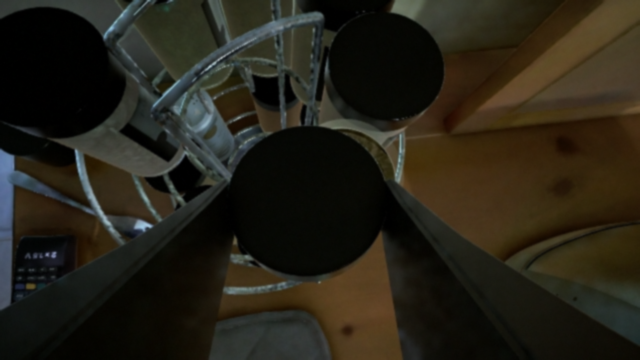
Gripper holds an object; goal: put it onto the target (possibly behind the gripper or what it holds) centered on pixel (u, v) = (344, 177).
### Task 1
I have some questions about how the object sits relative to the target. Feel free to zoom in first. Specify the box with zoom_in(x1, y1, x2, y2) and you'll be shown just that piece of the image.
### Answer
zoom_in(120, 30, 450, 360)
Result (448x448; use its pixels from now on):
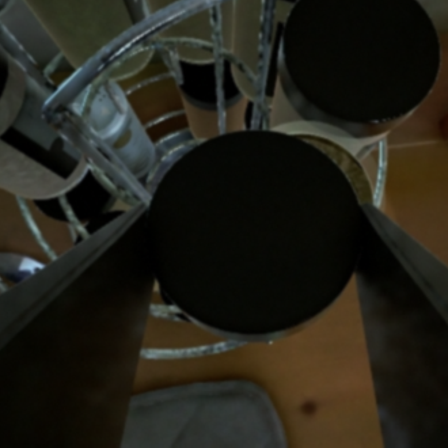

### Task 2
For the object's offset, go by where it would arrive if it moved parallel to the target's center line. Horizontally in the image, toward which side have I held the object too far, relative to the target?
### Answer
The left.

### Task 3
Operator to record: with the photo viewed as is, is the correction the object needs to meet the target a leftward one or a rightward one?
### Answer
Rightward

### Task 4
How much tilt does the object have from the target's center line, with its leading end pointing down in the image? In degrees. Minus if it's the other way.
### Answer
13

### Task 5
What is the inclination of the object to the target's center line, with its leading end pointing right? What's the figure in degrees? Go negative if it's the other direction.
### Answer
4

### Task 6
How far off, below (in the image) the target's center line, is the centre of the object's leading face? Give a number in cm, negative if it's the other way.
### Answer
1.29

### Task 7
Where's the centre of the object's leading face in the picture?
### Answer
[255, 240]

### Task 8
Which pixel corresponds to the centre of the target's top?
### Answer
[304, 200]

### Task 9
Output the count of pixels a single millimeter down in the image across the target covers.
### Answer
3.6

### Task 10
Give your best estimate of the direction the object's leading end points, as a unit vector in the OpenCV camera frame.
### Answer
[0.00, 0.41, 0.91]

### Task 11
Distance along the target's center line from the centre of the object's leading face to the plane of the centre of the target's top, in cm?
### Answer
Unclear from nearly end-on: about 1.40 to 2.70 cm. A look from the side would settle it.

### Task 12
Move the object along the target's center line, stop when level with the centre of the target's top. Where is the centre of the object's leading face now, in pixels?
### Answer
[252, 247]
